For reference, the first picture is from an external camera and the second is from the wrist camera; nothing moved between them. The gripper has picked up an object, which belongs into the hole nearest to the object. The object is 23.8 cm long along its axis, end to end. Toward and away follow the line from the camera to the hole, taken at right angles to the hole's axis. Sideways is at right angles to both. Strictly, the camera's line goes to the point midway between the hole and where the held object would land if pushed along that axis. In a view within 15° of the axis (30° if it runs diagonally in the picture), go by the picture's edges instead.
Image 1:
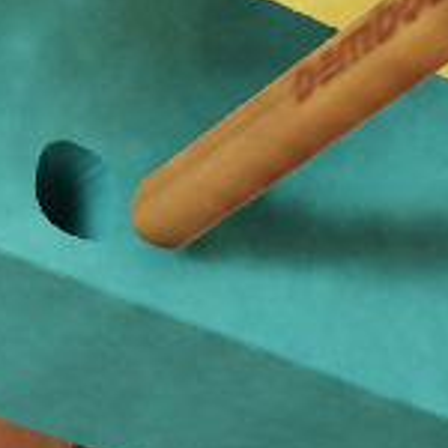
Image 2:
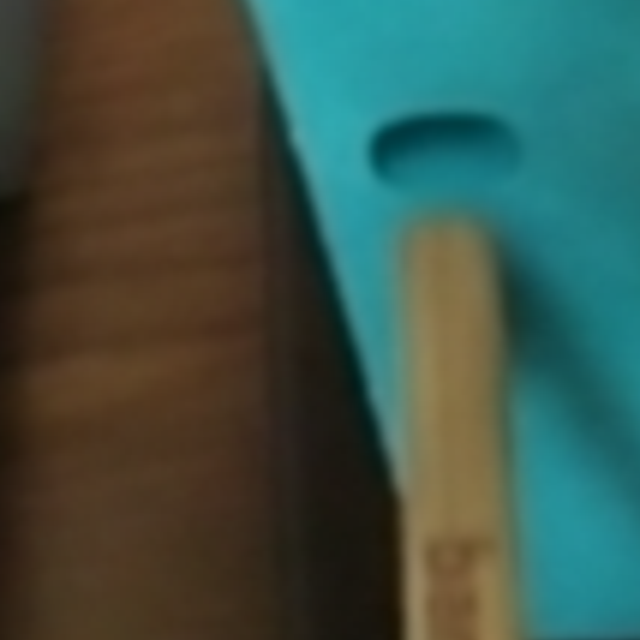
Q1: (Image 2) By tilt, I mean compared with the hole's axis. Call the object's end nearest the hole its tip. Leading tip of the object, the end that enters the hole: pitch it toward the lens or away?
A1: Toward the lens
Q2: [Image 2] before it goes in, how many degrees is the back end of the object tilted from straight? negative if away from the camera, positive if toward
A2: +3°
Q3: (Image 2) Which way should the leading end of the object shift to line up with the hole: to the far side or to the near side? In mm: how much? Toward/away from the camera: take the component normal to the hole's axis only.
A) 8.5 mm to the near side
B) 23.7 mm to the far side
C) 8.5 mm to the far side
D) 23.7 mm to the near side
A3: A
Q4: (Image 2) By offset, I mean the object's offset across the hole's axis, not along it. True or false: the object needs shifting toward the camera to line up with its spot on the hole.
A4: True
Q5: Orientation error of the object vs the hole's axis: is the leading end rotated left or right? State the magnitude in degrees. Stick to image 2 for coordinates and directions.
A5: 1° right
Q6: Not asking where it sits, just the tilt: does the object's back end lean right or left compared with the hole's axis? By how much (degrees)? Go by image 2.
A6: 1° left
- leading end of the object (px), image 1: (155, 219)
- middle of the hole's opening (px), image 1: (77, 190)
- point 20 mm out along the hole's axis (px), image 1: (197, 108)
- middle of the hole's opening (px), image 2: (445, 153)
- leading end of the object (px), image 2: (446, 232)
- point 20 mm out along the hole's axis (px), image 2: (462, 378)
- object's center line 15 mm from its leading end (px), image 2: (454, 387)
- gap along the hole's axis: 1.4 mm
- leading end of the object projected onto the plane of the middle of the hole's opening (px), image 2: (445, 218)
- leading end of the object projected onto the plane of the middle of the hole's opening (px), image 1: (147, 224)
